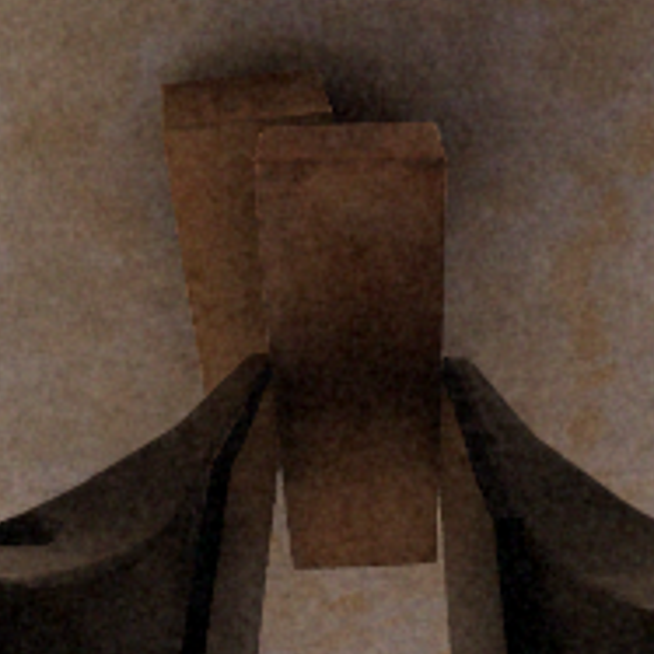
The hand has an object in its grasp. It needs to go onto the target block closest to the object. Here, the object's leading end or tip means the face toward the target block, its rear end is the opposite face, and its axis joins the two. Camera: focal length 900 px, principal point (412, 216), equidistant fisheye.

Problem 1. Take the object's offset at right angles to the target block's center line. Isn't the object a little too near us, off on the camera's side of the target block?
No
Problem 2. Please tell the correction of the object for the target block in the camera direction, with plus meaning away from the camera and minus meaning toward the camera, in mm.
-1 mm
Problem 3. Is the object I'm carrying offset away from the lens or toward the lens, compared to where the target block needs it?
It's offset away from the lens.
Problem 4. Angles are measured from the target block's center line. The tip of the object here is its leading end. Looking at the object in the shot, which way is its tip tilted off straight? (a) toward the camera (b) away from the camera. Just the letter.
b
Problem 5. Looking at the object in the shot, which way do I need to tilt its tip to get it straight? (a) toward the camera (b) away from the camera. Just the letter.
a
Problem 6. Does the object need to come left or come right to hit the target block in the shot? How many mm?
Left, 13 mm
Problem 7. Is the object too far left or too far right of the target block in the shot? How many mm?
Right, 13 mm
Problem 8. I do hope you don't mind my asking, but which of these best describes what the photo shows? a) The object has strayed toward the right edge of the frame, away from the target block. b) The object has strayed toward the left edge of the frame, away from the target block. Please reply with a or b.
a
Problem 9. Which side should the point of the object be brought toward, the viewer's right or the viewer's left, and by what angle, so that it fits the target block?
The viewer's left, 8°
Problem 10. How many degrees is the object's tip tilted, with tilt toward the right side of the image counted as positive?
8°
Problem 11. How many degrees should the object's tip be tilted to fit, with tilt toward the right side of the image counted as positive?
-8°
